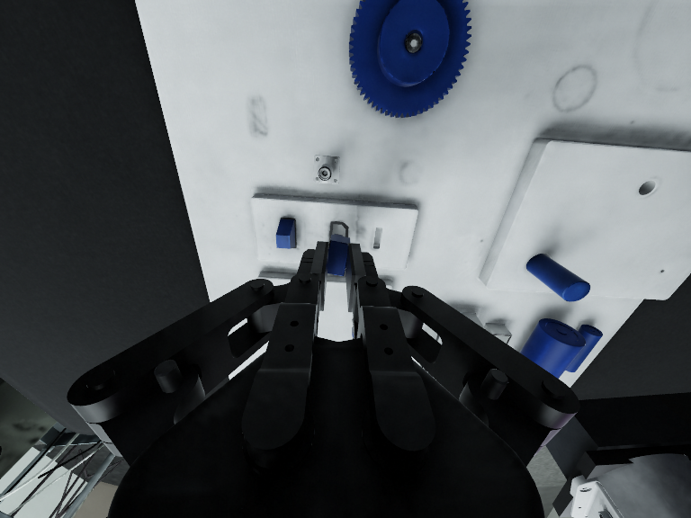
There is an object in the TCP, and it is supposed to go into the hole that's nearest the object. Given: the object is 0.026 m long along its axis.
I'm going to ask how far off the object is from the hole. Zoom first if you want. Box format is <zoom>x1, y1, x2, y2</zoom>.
<zoom>280, 190, 380, 290</zoom>
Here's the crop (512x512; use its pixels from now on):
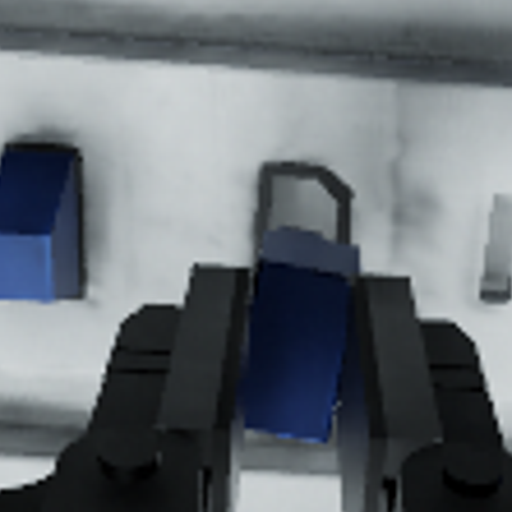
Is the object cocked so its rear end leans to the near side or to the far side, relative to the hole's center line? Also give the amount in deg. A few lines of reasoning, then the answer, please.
If it were straight, the object would be seen about 26° from end-on
It's seen about 17° from end-on
Its rear end leans 26 - 17 = 9° to the near side, so its leading end points to the far side
Answer: 9 degrees to the near side
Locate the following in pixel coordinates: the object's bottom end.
(299, 292)
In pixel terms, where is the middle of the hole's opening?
(302, 238)
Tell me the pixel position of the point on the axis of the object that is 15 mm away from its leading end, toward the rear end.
(296, 326)
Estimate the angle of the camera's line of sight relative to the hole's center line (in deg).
23
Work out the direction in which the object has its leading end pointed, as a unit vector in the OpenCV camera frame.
[0.00, -0.33, 0.94]
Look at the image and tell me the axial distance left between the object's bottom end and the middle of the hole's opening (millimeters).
12.8
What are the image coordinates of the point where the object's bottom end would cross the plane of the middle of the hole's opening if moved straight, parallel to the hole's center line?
(302, 253)
